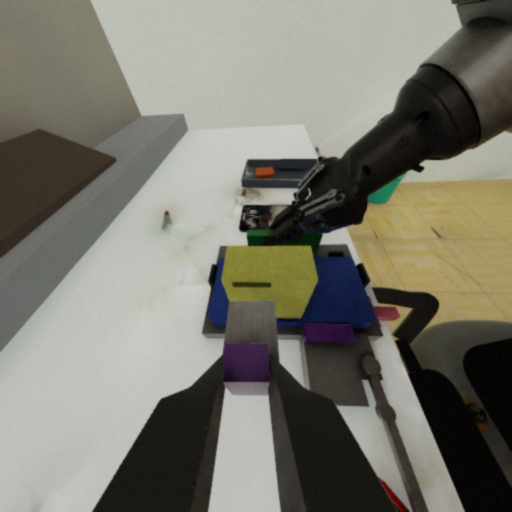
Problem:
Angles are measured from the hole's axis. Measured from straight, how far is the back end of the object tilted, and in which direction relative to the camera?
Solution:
6°, toward the camera

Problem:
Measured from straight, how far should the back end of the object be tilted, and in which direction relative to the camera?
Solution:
6°, away from the camera

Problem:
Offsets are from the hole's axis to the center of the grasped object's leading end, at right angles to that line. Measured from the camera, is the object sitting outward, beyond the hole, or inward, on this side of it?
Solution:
Inward

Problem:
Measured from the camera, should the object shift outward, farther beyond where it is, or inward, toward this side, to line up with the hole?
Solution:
Outward

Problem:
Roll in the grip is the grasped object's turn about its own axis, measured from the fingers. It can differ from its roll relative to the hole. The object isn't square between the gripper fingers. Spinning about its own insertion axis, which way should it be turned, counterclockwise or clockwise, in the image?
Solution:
clockwise
